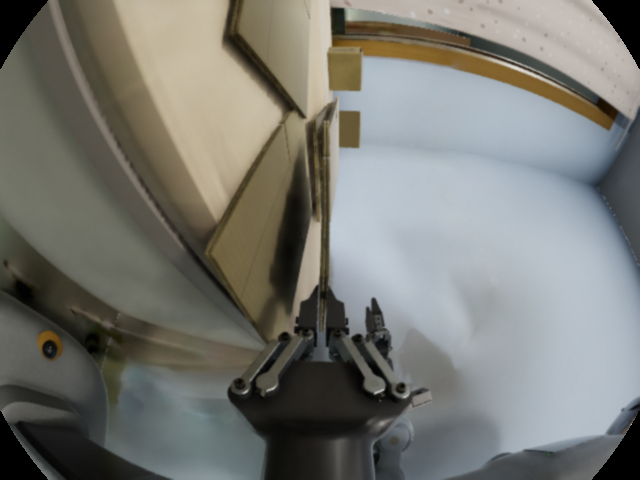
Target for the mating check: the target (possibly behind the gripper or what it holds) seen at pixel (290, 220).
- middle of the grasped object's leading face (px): (321, 228)
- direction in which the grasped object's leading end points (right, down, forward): [-1.00, -0.02, 0.01]
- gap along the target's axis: 36 mm
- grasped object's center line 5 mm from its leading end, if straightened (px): (325, 228)
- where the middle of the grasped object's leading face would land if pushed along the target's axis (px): (292, 227)

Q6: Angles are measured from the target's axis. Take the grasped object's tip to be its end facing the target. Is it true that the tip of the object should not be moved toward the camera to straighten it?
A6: Yes

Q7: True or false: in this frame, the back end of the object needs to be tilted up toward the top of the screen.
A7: False

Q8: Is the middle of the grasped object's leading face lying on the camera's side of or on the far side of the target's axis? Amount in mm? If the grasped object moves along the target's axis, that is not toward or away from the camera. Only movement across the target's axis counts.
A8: Unclear from this view: probably between 1 mm to the camera's side and 20 mm to the far side. I'd look again from closer, or from another side.

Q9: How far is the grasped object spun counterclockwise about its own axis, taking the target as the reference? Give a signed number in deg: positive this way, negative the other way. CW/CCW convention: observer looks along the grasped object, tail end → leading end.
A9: +7
